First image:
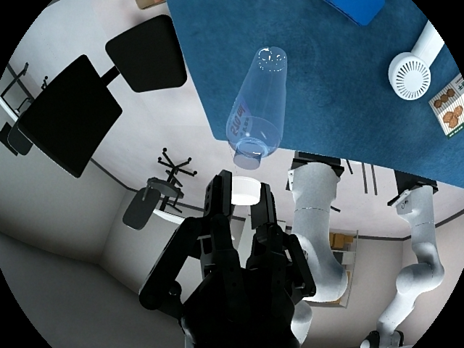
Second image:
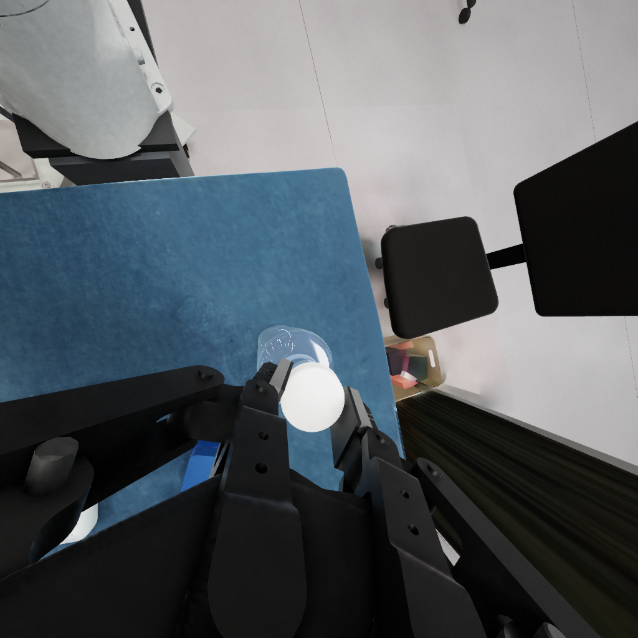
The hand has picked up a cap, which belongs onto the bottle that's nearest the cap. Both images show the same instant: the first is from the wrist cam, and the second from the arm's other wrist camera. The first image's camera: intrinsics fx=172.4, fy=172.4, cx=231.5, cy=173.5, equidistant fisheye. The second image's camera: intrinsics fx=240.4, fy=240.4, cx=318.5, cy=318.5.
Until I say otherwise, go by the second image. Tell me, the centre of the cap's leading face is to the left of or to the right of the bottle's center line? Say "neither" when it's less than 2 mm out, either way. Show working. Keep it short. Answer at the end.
Leading end at (311, 391), bottle at (299, 377)
Gap along the axis ≈ 35.4 mm
Pushed straight on, it lands at (299, 376)
Its miss has a component of 0.7 px to the right
Scale that way ≈ 1.46 px/mm
Offset = 0.7 / 1.46 = 0.5 mm
Final answer: neither

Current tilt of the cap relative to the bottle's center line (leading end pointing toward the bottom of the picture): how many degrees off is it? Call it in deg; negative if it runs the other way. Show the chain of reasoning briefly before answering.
Leading end at (311, 391)
10 mm back along its center line: (312, 397)
If it were straight, that would be at (315, 397)
The difference has a component of 0.9 px toward the top of the picture
At about 2.01 px/mm, that's 0.9 / 2.01 = 0.4 mm
Its tail end leans asin(0.4 / 10) = 2° that way, so its leading end points toward the bottom of the picture
Final answer: 2

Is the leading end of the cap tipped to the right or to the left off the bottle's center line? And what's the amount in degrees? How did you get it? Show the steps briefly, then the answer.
Leading end at (311, 391)
10 mm back along its center line: (312, 397)
If it were straight, that would be at (315, 397)
The difference has a component of 3.3 px to the left
At about 1.97 px/mm, that's 3.3 / 1.97 = 1.7 mm
Its tail end leans asin(1.7 / 10) = 10° that way, so its leading end points to the right
Final answer: right, 10 degrees
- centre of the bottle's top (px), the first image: (251, 151)
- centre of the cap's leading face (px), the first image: (242, 183)
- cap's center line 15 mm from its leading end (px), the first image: (240, 200)
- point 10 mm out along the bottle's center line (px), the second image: (302, 380)
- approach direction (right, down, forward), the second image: [-0.25, 0.00, 0.97]
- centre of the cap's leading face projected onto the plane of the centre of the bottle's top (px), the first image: (250, 151)
